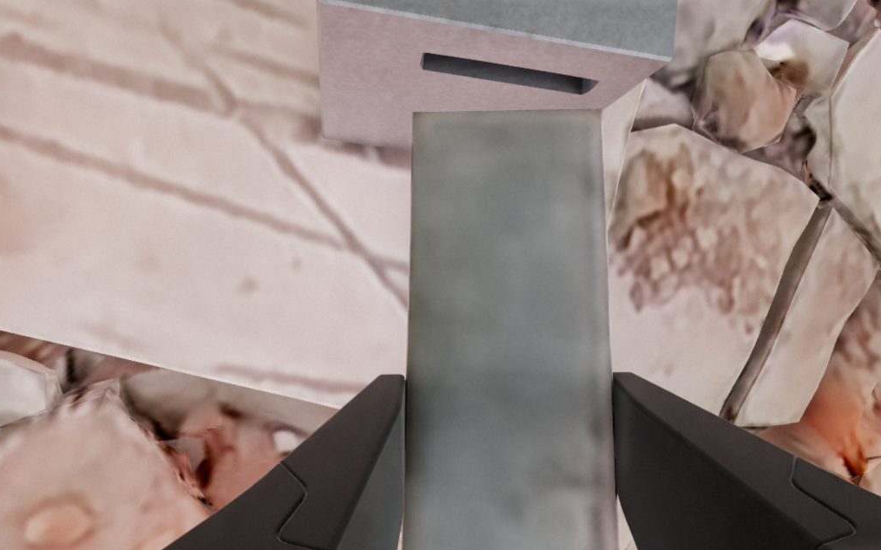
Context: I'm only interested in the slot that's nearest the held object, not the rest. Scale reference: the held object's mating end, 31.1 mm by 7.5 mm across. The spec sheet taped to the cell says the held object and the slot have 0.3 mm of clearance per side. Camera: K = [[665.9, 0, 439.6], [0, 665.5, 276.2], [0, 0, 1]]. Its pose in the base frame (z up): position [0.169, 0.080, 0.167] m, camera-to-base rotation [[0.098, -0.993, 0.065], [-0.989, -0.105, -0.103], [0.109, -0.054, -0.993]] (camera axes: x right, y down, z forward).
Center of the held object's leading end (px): (506, 113)
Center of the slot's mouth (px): (508, 74)
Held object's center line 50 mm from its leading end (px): (509, 418)
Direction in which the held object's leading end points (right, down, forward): [0.00, -1.00, 0.08]
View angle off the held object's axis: 72°
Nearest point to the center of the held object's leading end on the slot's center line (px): (503, 126)

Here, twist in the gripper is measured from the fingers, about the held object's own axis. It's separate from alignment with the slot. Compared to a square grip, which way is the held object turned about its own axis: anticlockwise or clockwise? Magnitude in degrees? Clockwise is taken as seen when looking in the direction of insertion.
Anticlockwise, 5°

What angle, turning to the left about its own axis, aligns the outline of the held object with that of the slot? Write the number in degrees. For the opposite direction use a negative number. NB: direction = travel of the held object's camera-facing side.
-13

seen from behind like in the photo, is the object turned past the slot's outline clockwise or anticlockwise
anticlockwise

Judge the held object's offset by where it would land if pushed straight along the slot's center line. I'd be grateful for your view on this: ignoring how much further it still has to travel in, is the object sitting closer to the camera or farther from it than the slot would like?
closer

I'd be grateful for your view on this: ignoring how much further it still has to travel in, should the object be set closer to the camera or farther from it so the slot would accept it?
farther

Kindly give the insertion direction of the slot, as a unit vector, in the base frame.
[1.00, 0.00, 0.00]

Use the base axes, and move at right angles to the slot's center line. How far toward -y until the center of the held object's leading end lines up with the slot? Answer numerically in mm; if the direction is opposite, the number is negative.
0.9

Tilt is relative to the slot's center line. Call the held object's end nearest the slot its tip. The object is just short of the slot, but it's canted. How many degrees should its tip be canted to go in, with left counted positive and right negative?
-6°

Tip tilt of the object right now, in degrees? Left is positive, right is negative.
+6°

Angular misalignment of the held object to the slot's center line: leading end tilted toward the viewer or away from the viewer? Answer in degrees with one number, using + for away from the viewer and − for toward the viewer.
1

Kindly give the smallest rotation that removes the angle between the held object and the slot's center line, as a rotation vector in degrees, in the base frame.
[0, -2, -6]
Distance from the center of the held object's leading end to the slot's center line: 6.9 mm
